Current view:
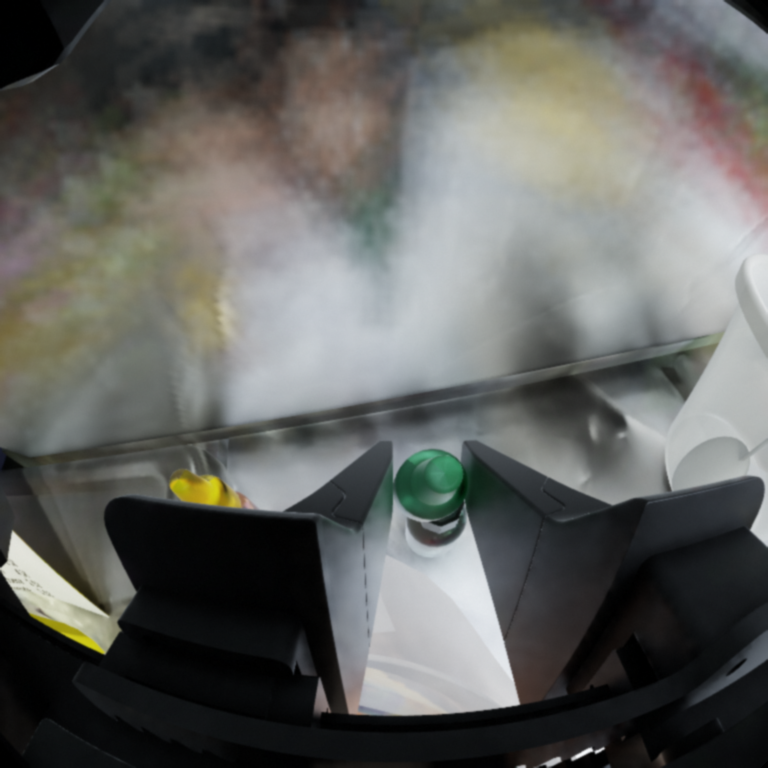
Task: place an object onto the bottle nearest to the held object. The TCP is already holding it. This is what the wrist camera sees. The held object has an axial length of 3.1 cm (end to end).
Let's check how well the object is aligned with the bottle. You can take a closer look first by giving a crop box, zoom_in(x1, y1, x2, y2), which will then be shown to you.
zoom_in(340, 400, 520, 580)
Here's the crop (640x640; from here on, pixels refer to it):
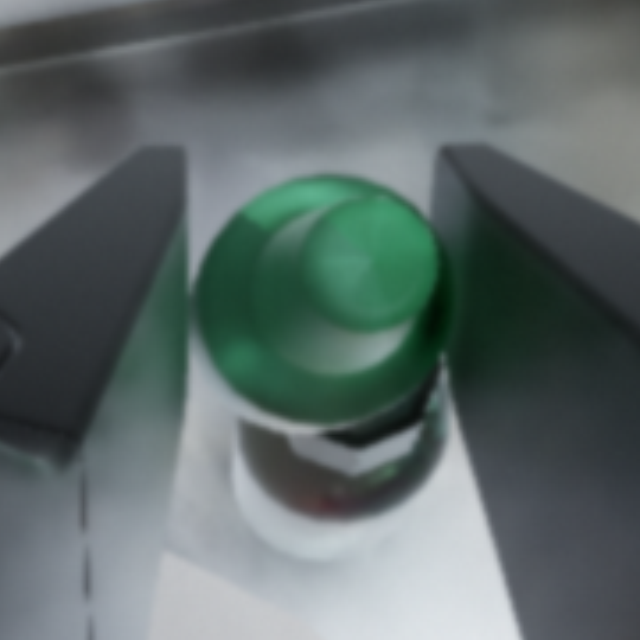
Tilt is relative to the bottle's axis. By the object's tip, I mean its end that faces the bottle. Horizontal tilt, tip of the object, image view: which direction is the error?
Left
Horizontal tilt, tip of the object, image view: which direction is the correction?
Right
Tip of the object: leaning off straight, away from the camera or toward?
Away
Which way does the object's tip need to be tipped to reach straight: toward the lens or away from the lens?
Toward the lens, by 11°.
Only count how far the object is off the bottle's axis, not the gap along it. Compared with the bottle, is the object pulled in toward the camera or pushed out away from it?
Pushed out
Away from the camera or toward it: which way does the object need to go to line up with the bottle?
toward
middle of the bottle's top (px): (355,366)
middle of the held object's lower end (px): (306,316)
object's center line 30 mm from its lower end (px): (347,256)
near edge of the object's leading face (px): (294,436)
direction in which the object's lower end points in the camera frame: [0.02, 0.40, 0.92]
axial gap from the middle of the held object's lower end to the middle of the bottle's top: 11.4 mm
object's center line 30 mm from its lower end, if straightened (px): (307,165)
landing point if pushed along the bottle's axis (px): (306,356)
